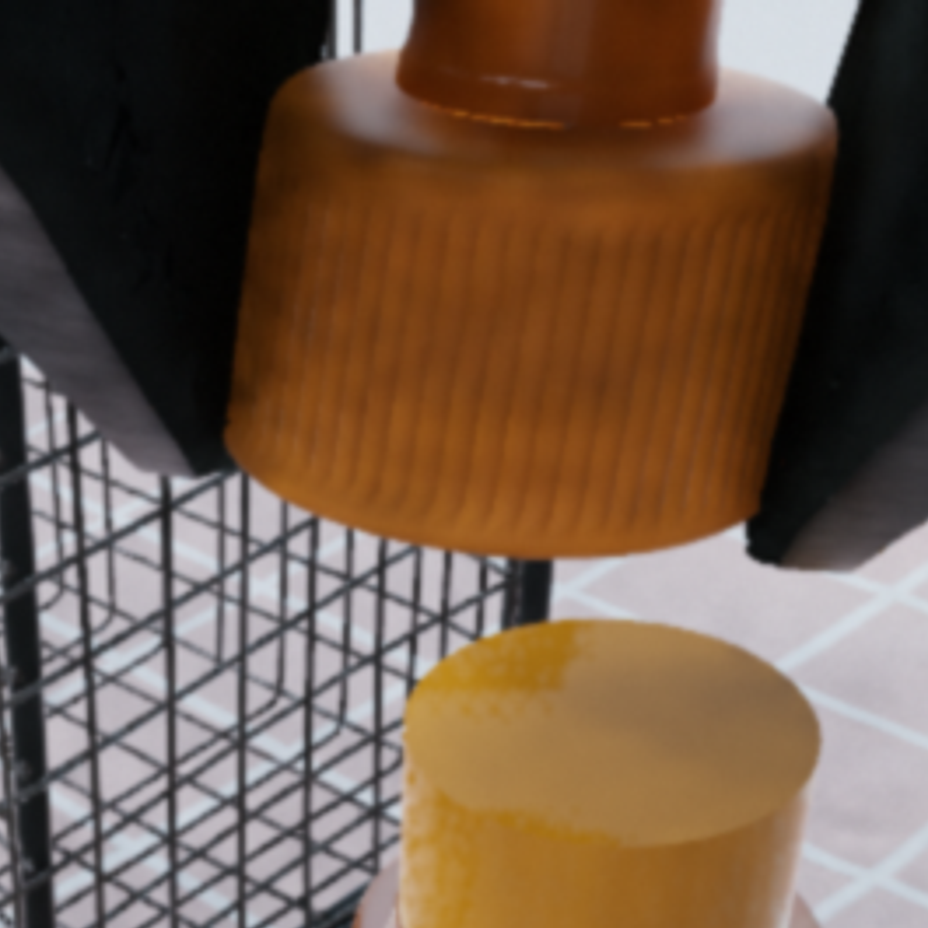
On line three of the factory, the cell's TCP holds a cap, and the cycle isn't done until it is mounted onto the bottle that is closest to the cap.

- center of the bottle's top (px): [605, 724]
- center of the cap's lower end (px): [492, 447]
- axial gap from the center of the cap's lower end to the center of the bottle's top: 20.4 mm
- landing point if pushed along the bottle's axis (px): [478, 731]
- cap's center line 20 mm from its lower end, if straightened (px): [508, 107]
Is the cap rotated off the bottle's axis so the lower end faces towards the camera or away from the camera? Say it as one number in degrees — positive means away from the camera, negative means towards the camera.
-7
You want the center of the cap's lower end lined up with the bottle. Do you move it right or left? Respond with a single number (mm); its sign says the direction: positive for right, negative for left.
7.8
